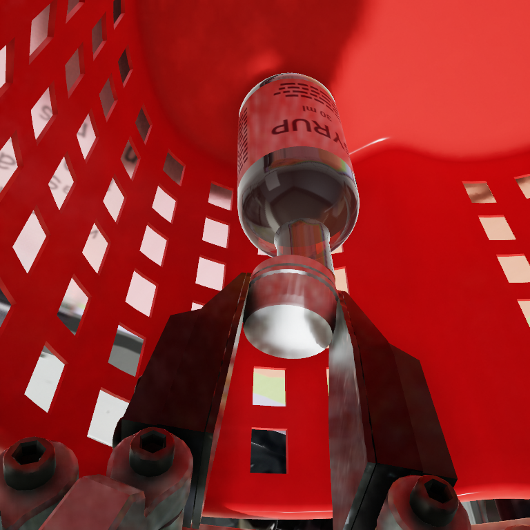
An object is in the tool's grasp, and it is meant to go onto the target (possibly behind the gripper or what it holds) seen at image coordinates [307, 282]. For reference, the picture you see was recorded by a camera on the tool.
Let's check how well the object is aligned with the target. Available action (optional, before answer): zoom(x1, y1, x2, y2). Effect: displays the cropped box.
zoom(220, 210, 380, 370)
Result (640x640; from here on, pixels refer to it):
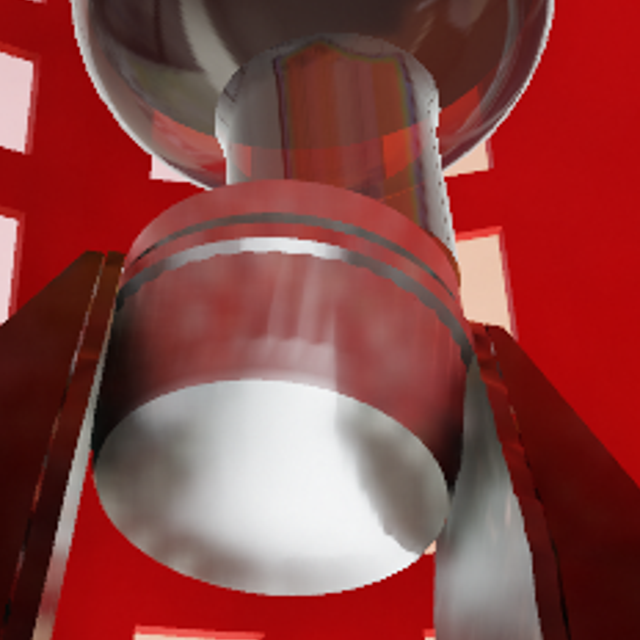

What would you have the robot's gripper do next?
Tilt the object's back end 8° right and 2° farther from the camera, pivoting on its leading end. Move the object 3.6 mm right and 2.6 mm farther from the camera. Then guide it straight on.

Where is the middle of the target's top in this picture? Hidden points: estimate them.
[347, 291]

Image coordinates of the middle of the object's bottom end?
[289, 298]

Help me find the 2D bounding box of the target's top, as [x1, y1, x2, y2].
[236, 213, 460, 361]

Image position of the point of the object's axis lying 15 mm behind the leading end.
[270, 493]

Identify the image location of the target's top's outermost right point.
[462, 279]

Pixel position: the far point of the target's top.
[353, 362]

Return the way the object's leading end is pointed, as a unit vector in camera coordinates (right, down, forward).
[0.11, -0.71, 0.70]

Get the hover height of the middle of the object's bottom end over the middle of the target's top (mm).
2.4 mm

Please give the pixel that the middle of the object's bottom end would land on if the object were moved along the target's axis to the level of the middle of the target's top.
[287, 269]

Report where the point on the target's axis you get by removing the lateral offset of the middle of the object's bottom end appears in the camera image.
[350, 319]

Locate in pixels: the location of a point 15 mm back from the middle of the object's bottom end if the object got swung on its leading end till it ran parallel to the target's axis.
[307, 498]

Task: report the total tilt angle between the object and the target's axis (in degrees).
8°
